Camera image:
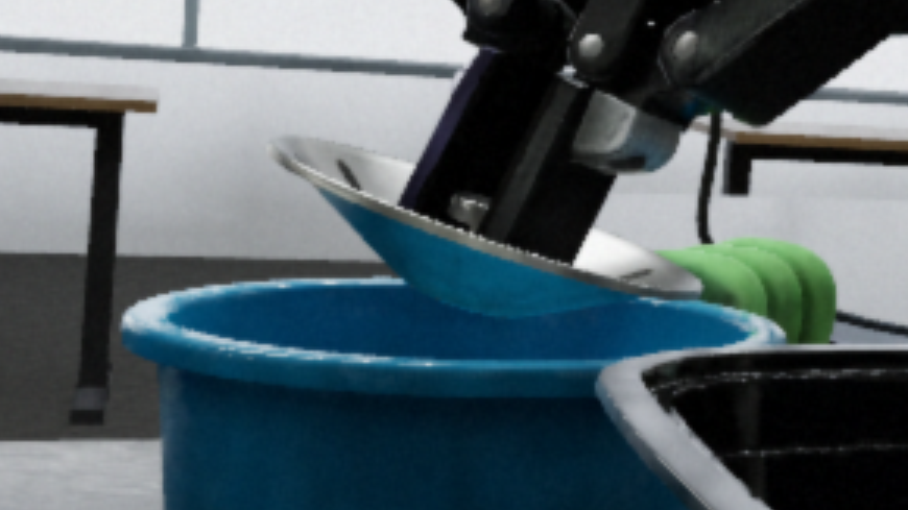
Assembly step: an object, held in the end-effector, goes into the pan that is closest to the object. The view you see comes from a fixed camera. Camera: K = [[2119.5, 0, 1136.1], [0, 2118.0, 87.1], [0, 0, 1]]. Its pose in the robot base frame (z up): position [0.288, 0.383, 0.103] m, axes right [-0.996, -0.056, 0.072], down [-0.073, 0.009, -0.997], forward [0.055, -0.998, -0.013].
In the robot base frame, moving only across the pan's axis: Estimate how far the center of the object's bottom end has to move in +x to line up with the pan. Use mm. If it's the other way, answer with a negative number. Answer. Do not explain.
-0.9
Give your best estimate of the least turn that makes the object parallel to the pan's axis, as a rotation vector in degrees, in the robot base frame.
[-4, 16, 0]
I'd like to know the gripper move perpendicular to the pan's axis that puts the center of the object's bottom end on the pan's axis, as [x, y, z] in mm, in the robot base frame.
[-0.9, -4.2, 0.0]
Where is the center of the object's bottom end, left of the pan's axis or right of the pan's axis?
Left
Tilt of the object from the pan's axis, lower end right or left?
Left
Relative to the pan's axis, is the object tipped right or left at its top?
Right
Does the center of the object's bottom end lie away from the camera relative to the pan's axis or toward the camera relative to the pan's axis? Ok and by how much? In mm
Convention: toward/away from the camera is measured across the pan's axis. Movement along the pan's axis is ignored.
Can't tell exactly from this view: somewhere between 9.0 mm toward and 9.0 mm away. I'd look again from closer, or from another side.
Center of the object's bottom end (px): [457, 303]
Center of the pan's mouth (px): [470, 316]
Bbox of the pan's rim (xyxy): [166, 281, 752, 360]
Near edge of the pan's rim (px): [467, 360]
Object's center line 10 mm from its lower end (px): [477, 254]
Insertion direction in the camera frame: [-0.07, 1.00, 0.01]
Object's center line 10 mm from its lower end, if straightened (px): [461, 251]
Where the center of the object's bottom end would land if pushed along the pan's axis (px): [456, 318]
